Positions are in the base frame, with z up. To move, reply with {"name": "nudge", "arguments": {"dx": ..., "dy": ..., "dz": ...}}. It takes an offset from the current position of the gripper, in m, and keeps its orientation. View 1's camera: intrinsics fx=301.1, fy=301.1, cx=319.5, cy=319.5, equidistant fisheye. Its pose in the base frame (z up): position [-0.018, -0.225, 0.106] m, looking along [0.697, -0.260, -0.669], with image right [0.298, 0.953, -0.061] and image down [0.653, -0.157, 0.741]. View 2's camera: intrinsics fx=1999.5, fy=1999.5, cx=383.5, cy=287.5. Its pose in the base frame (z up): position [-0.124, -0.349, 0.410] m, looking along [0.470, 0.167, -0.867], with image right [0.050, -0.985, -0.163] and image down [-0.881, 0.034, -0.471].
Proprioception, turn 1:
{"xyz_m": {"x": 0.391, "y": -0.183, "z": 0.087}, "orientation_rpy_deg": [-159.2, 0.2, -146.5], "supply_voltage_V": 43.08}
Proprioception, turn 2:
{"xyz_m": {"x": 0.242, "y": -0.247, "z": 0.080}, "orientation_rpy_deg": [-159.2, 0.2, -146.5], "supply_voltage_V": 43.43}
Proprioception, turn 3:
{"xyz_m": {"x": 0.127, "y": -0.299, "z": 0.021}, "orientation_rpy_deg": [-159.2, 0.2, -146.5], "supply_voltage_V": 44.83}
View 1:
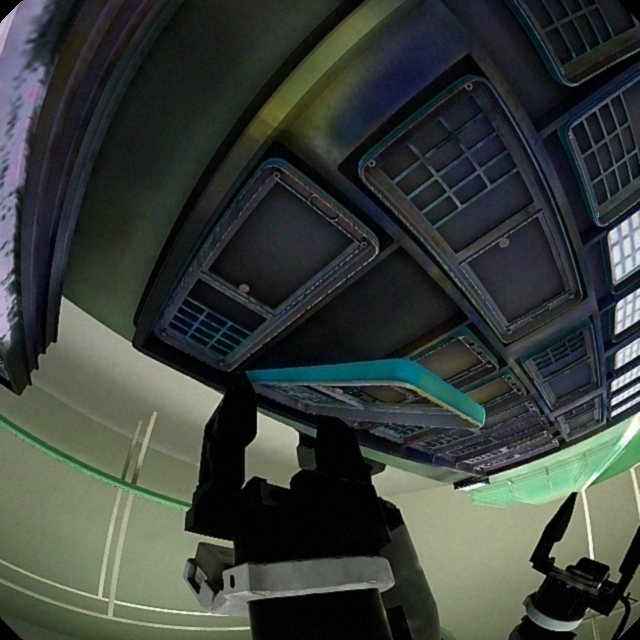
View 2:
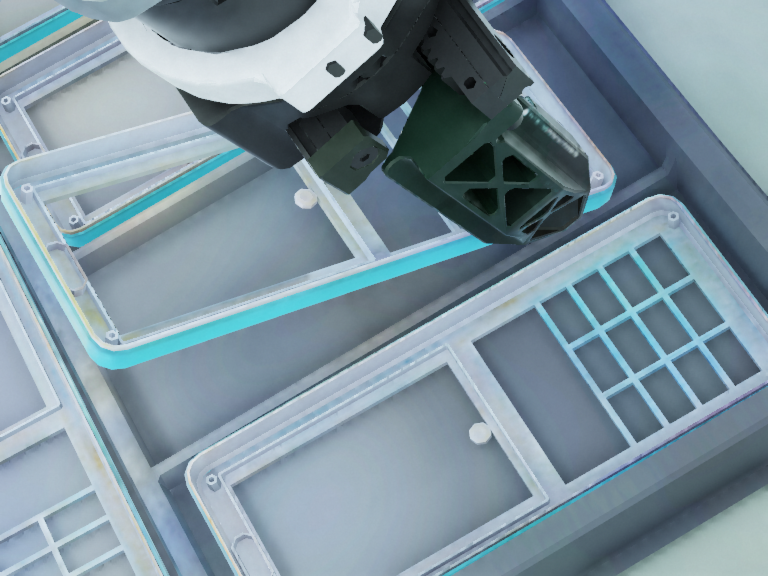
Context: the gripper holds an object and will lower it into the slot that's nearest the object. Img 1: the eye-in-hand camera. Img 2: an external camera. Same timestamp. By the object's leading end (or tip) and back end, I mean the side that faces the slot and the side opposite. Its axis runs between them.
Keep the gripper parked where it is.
{"name": "nudge", "arguments": {"dx": 0.000, "dy": 0.000, "dz": 0.000}}
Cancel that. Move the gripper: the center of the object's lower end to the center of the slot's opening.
{"name": "nudge", "arguments": {"dx": 0.010, "dy": -0.003, "dz": -0.028}}
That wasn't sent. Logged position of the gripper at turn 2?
{"x": 0.242, "y": -0.247, "z": 0.080}
